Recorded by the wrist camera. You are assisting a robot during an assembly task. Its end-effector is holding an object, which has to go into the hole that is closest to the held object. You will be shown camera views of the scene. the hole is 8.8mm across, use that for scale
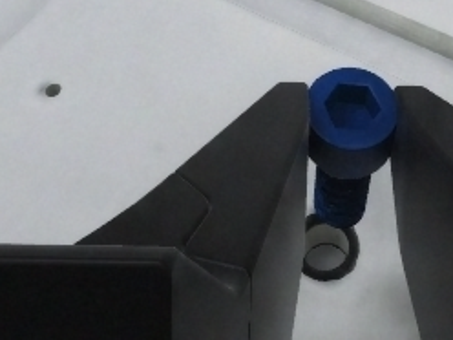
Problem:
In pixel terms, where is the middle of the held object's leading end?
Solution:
(339,204)
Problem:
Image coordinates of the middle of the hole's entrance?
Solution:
(324,245)
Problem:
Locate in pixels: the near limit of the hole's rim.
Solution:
(325,270)
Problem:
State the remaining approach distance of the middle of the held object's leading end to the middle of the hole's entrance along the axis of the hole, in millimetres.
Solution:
25.5 mm
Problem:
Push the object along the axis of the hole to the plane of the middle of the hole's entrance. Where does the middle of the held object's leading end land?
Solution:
(341,272)
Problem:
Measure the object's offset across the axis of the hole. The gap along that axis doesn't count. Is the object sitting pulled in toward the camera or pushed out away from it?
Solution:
Pulled in toward the camera, 4.9 mm.
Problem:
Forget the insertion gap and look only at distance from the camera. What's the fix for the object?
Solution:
Move it away from the camera.
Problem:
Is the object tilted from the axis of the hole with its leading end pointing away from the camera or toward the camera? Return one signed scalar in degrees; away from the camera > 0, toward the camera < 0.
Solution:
1
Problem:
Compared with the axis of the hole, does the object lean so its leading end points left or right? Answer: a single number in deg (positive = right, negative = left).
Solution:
-4
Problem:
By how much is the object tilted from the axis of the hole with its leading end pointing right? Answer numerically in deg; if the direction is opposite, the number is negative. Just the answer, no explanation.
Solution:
-4
